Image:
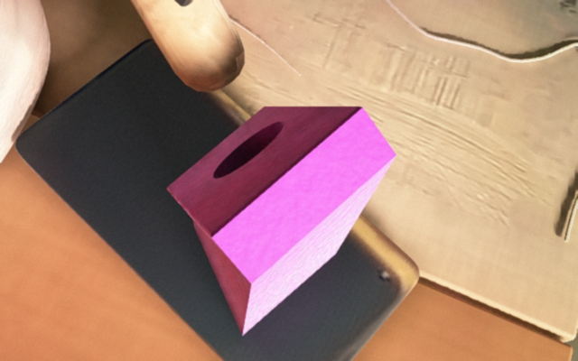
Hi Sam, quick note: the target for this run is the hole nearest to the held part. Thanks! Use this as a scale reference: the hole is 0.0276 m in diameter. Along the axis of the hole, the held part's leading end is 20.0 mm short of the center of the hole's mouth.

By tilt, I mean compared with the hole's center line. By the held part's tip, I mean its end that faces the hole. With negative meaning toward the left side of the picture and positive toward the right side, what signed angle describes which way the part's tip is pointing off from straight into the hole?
-6°
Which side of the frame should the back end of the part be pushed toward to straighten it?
Left
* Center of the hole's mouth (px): (248, 149)
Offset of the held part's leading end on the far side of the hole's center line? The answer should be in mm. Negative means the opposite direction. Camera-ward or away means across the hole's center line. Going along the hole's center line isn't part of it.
1.5
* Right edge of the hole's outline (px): (283, 121)
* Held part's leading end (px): (225, 84)
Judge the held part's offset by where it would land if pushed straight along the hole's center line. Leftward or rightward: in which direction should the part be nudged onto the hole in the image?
Leftward
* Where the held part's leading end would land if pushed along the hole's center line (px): (265, 134)
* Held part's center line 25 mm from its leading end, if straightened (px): (172, 16)
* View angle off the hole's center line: 78°
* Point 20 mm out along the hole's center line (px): (207, 98)
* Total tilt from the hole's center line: 7°
